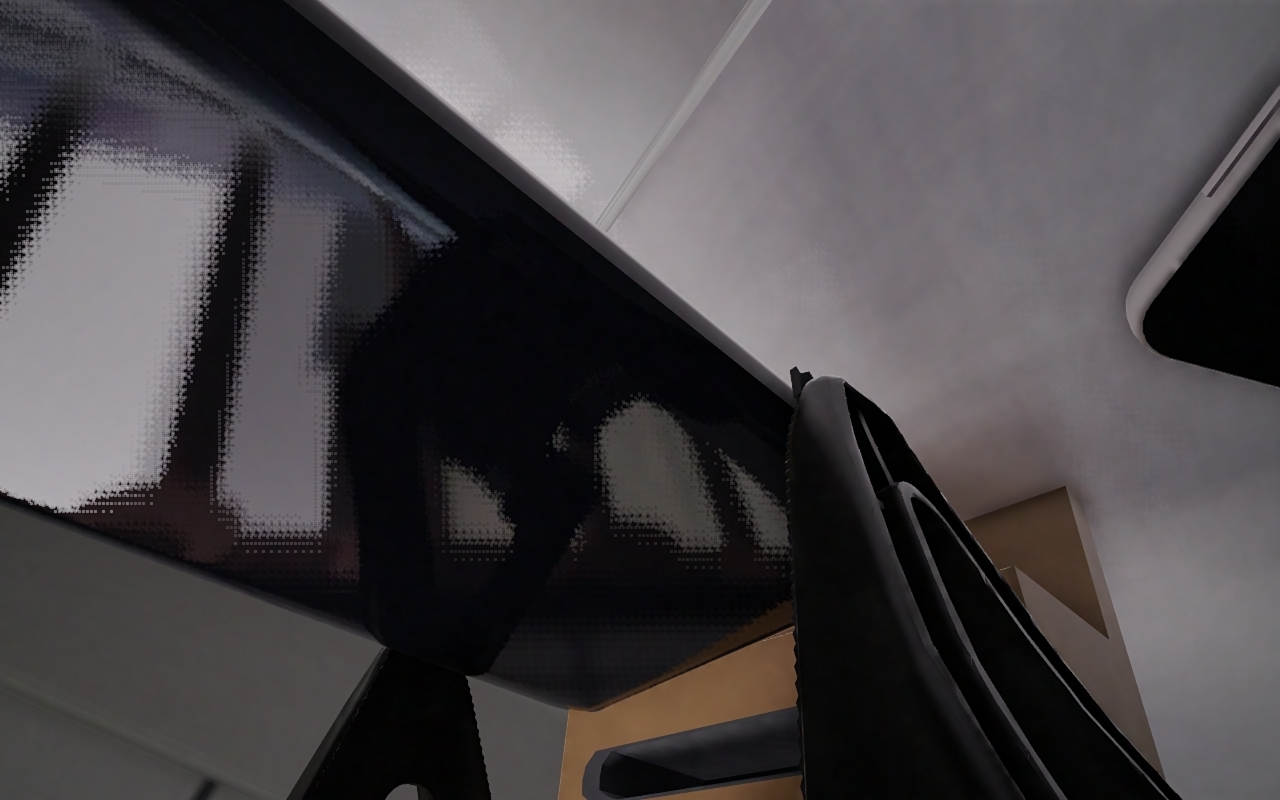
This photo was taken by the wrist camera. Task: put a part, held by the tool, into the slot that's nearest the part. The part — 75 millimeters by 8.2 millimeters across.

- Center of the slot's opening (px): (742, 750)
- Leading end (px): (738, 635)
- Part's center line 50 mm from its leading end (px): (465, 496)
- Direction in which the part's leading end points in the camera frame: [0.72, 0.49, 0.50]
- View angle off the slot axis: 42°
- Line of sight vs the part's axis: 45°
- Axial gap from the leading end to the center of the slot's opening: 21.1 mm
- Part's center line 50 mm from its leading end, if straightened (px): (462, 502)
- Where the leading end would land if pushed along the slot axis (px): (820, 674)

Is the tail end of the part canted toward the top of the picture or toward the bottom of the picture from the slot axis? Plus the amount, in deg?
Up, 1°

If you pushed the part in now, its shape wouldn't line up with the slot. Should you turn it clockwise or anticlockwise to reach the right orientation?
Turn it clockwise.

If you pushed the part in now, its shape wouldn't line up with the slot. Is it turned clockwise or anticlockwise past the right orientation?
It's turned anticlockwise past it.

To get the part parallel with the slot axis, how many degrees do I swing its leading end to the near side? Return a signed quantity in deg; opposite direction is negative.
0

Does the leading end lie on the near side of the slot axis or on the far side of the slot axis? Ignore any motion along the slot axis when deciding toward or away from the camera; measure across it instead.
Near side
